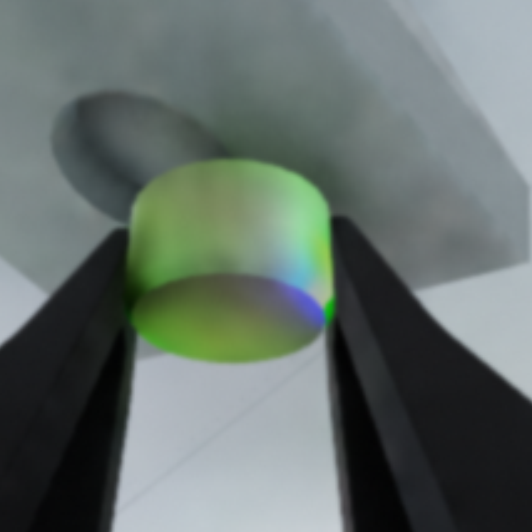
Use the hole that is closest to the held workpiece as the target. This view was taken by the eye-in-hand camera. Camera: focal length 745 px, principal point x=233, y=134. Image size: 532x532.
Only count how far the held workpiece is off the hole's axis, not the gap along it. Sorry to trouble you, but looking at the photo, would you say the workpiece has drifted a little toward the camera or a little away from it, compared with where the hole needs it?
toward
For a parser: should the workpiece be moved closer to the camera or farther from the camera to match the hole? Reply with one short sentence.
It should be moved farther from the camera.
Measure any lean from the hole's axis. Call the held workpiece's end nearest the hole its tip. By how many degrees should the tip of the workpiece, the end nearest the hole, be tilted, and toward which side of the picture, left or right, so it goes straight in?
16.0° to the right
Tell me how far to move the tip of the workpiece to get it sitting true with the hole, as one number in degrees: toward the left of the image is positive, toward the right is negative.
-16.0°
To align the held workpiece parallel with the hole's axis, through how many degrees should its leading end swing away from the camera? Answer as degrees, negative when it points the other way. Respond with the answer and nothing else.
1.0
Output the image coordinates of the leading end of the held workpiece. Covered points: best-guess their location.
x=231, y=220
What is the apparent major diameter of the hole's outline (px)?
204
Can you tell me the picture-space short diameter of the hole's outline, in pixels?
129
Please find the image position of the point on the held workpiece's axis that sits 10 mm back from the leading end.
x=229, y=278
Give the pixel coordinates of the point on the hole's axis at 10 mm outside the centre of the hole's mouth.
x=121, y=212
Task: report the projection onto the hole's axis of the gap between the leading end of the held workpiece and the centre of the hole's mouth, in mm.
9.5
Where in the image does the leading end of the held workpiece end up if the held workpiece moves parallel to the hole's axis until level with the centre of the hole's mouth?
x=247, y=177
